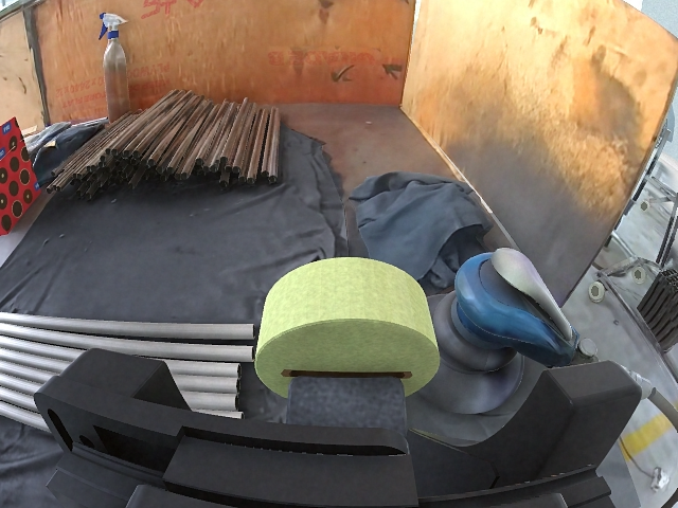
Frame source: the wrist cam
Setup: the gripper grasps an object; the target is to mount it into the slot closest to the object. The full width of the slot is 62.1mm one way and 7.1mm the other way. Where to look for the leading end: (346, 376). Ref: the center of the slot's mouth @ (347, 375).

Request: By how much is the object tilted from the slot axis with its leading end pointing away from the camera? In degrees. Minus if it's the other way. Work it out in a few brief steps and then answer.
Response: If it were straight, the object would be seen about 62° from end-on
It's seen about 69° from end-on
Its tail end leans 69 - 62 = 7° further from the camera, so its leading end points nearer to the camera
Answer: -7
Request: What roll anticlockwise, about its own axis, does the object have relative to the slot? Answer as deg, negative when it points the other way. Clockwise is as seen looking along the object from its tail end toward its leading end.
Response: 3
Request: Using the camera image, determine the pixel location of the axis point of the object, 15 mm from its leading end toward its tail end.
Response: (346, 403)
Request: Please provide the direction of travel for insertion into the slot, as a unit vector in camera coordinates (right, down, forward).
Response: [-0.01, -0.66, 0.75]
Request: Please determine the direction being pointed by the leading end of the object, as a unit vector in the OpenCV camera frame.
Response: [0.00, -0.74, 0.67]
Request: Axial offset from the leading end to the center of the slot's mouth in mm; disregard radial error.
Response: 0.5 mm
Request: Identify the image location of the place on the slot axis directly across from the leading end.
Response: (347, 376)
